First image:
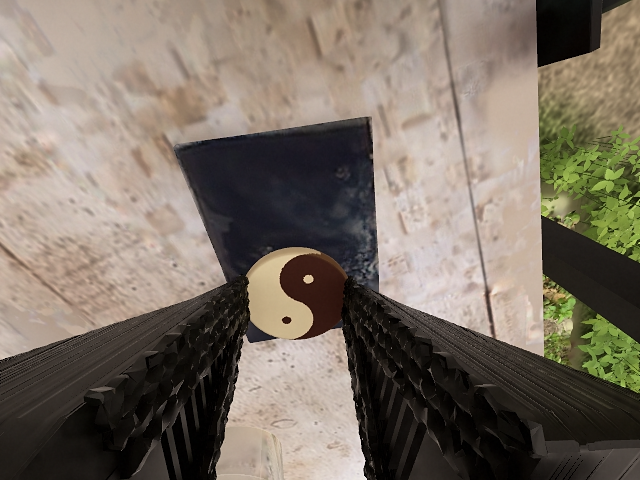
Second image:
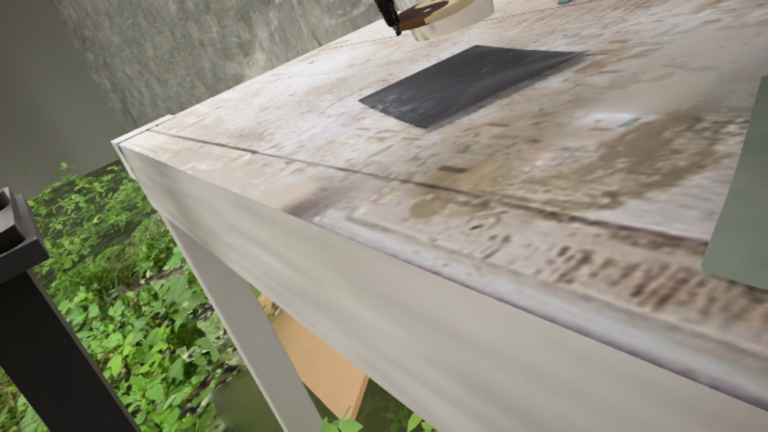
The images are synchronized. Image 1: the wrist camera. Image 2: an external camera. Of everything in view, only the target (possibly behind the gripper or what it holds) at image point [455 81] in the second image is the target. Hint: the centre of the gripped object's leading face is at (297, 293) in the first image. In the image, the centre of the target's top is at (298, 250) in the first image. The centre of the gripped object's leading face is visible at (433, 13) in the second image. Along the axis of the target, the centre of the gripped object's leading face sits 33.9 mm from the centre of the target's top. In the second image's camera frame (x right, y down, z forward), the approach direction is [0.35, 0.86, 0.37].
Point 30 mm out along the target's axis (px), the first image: (297, 288)
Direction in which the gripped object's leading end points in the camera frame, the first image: [-0.08, -0.40, 0.91]
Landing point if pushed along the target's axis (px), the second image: (456, 81)
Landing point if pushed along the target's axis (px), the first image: (298, 249)
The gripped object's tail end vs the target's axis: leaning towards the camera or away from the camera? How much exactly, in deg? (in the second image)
4° towards
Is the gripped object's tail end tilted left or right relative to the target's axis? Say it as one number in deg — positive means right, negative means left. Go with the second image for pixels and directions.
0
